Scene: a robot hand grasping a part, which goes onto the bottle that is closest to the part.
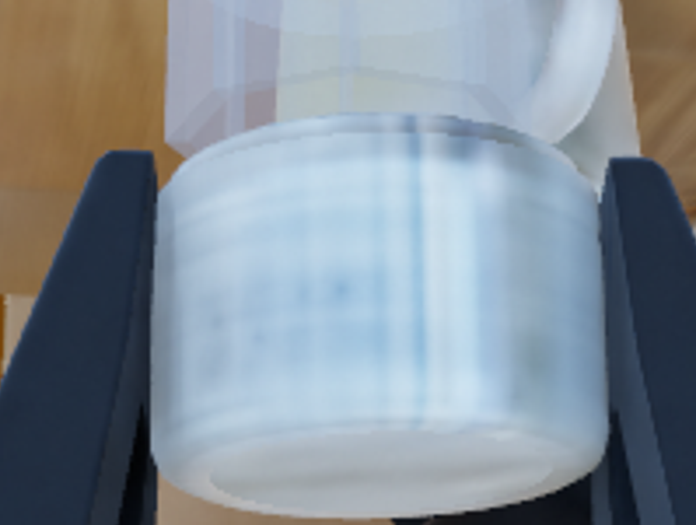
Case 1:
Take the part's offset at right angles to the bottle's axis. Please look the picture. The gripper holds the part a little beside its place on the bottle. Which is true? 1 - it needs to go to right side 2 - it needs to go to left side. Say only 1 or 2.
2

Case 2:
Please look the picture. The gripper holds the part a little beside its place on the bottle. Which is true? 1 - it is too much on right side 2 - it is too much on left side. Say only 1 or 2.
1

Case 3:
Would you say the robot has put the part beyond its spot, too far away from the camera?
Yes

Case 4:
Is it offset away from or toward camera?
Away

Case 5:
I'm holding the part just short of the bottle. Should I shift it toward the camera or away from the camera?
I should shift it toward the camera.
